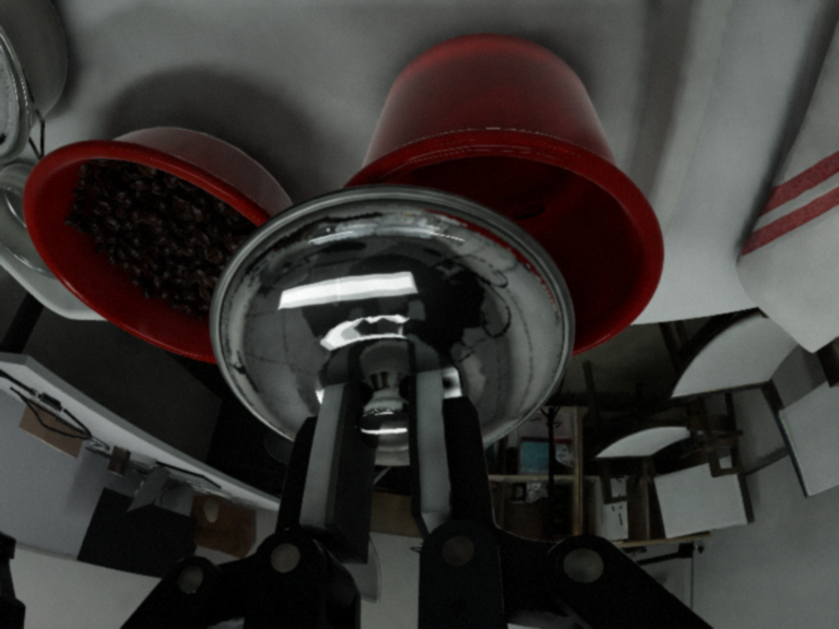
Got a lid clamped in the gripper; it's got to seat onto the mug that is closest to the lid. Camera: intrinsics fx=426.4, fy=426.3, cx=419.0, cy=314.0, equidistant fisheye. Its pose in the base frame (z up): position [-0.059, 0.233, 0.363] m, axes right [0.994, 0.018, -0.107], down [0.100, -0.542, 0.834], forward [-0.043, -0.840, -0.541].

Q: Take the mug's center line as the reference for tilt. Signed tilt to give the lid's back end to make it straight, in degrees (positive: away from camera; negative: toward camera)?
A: +19°

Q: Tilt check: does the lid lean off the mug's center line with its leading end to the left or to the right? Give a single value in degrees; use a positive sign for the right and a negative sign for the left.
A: -7

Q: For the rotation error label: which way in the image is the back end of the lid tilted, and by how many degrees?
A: Right, 7°

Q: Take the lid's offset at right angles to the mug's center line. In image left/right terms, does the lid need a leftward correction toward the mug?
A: No

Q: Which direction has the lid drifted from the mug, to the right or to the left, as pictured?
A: It has drifted to the left.

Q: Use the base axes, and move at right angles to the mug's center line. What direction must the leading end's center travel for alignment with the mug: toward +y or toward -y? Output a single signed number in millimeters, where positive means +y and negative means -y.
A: +9.6

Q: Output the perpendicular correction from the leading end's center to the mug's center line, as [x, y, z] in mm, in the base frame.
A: [23.7, 9.6, 0.0]

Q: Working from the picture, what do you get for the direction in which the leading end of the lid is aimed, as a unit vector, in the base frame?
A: [-0.12, -0.33, -0.94]

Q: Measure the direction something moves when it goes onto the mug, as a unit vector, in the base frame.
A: [0.00, 0.00, -1.00]

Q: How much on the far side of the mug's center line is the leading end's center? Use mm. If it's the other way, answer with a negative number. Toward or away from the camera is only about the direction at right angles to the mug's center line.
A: +9.3

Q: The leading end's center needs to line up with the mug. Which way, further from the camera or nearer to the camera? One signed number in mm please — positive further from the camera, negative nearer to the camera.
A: -9.3

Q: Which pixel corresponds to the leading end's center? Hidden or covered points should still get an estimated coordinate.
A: (391, 359)

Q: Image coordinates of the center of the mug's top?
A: (490, 293)

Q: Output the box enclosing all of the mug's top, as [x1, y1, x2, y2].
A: [320, 145, 663, 369]

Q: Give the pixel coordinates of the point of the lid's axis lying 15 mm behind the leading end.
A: (390, 403)

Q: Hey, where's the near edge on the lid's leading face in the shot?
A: (381, 181)

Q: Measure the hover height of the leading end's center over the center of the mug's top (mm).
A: 17.1 mm

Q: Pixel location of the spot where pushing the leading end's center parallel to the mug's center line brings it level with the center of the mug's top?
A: (400, 304)

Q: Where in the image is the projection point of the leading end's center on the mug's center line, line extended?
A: (489, 351)
